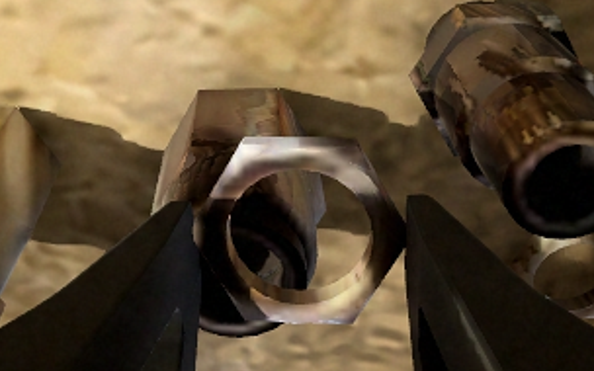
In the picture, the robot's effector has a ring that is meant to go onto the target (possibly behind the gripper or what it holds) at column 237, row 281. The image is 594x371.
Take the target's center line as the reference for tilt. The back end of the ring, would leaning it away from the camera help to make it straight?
Yes

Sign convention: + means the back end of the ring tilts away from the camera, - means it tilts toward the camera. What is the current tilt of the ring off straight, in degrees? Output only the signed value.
-9.3

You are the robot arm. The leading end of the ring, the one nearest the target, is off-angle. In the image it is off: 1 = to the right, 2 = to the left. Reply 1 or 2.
1

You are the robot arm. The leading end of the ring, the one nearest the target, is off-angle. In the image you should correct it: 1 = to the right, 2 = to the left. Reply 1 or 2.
2

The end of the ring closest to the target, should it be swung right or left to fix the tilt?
It should be swung left.

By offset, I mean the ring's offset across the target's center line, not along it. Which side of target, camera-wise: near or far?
Near.

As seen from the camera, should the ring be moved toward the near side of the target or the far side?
far

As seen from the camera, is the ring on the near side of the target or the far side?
near

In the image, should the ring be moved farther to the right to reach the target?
No

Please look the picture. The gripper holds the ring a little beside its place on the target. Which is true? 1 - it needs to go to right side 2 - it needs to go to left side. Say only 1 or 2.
2
